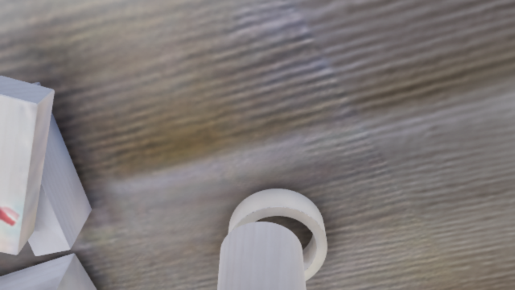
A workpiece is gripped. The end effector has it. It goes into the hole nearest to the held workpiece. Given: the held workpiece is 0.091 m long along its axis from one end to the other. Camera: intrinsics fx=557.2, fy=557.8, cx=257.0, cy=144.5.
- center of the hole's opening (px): x=277, y=249
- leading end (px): x=261, y=253
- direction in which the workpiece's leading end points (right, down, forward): [0.00, -0.54, 0.84]
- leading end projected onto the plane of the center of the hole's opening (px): x=261, y=220
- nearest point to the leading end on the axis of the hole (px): x=278, y=283
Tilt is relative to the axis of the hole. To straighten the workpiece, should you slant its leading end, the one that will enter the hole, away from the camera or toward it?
away
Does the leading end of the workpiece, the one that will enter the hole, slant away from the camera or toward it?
toward
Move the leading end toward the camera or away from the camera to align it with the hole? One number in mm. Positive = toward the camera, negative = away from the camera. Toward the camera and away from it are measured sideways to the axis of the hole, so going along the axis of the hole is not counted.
-14
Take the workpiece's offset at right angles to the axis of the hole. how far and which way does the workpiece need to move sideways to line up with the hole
6 mm right
